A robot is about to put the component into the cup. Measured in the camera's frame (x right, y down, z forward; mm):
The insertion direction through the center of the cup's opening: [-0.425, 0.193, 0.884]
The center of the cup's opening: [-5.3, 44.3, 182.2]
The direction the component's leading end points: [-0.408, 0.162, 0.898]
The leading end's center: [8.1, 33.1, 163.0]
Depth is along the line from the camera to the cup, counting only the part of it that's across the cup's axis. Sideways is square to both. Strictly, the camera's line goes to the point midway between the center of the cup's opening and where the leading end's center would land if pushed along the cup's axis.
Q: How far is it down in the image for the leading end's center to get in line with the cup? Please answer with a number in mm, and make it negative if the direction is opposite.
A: 6.8
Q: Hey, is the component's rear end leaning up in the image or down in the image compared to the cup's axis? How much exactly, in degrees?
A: 2° down
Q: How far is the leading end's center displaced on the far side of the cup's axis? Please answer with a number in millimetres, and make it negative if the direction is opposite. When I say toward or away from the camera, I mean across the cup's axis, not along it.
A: 3.1
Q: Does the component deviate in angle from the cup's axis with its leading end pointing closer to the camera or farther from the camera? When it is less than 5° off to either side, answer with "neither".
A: neither
